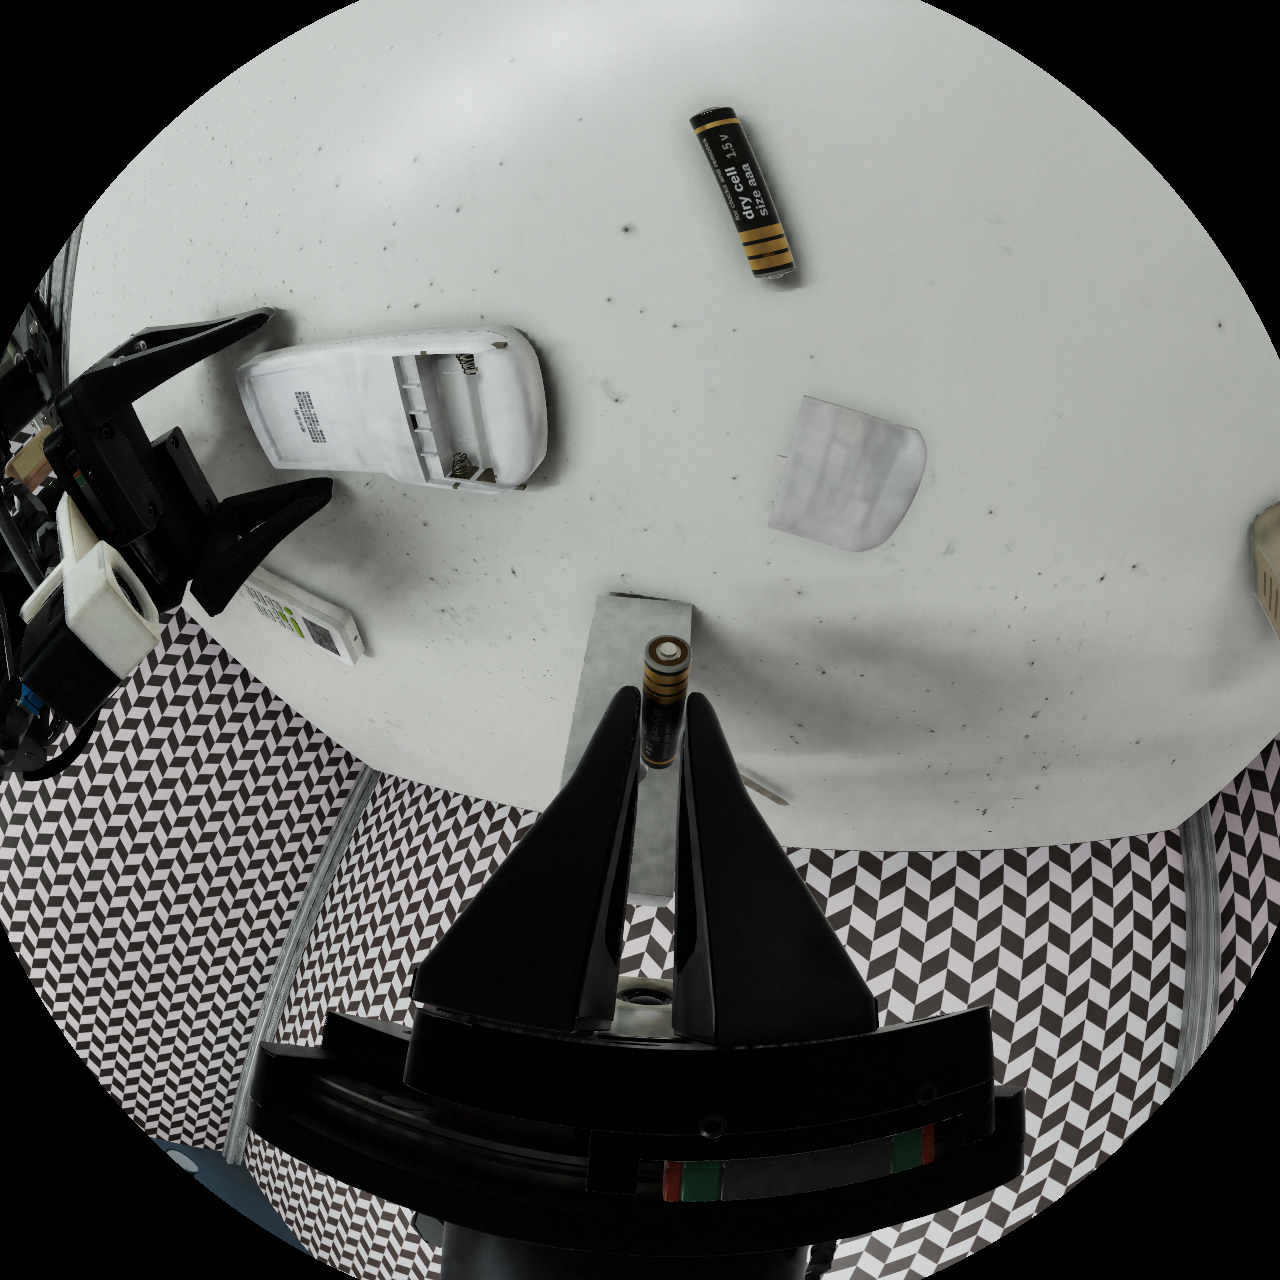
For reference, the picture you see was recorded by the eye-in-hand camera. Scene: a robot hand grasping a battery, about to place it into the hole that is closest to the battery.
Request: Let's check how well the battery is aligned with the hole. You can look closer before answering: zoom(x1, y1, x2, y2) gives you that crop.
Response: zoom(560, 630, 770, 840)
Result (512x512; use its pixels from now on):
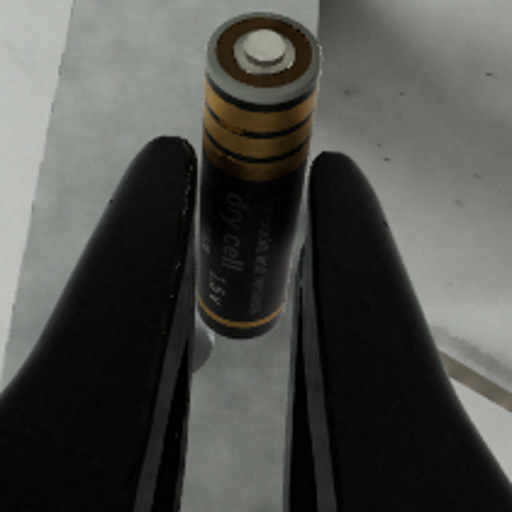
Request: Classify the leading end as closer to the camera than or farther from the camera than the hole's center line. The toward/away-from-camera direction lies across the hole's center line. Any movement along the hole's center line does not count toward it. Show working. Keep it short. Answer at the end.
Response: Leading end at (240, 306), hole at (166, 336)
Gap along the axis ≈ 18.3 mm
Pushed straight in, it lands at (232, 361)
Its miss has a component of 20.9 px closer to the camera
Scale that way ≈ 7.21 px/mm
Offset = 20.9 / 7.21 = 2.9 mm
Final answer: Closer
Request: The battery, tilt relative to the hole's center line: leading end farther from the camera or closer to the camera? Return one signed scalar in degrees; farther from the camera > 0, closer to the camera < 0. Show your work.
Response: Leading end at (240, 306)
30 mm back along its center line: (255, 142)
If it were straight, that would be at (257, 179)
The difference has a component of 37.4 px farther from the camera
At about 9.32 px/mm, that's 37.4 / 9.32 = 4.0 mm
Its tail end leans asin(4.0 / 30) = 8° that way, so its leading end points closer to the camera
Final answer: -8
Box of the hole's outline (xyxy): [119, 293, 213, 380]
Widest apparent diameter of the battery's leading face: 89 px
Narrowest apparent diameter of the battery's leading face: 75 px
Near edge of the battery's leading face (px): (238, 345)
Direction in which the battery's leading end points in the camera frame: [-0.02, 0.70, 0.71]
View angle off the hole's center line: 21°
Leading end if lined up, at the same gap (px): (166, 278)
